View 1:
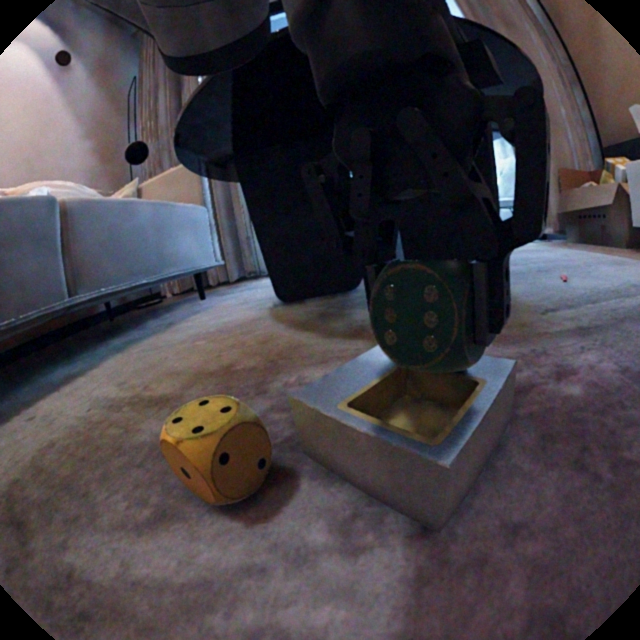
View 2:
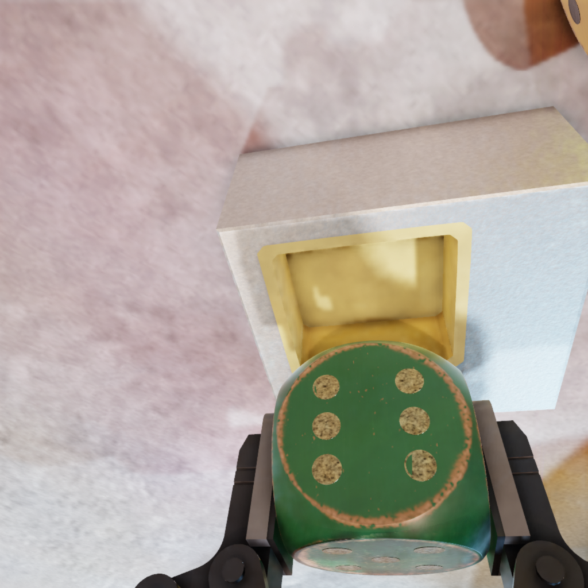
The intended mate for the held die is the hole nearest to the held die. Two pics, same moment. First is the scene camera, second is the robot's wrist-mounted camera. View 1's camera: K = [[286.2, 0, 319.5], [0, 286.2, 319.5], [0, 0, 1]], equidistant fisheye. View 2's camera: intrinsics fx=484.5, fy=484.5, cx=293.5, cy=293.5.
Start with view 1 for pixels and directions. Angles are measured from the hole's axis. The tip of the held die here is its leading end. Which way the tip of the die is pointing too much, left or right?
It points too much to the left.
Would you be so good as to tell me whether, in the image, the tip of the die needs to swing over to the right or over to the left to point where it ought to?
It needs to swing 5° over to the right.
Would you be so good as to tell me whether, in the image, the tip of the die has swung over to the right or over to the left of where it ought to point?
It has swung 5° over to the left.
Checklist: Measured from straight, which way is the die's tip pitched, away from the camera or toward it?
The tip is pitched 8° toward the camera.
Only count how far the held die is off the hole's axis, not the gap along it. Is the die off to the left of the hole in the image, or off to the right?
It's off to the right.
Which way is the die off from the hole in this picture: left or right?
right
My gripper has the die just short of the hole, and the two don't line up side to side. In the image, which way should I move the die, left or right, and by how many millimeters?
Left, 9.9 mm
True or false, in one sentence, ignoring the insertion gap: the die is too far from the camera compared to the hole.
True, it is too far from the camera.
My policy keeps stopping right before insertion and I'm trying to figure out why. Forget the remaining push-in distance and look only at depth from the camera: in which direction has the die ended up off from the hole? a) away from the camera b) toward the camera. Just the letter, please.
a
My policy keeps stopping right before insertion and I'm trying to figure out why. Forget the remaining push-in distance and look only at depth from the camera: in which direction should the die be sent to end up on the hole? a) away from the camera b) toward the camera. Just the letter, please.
b
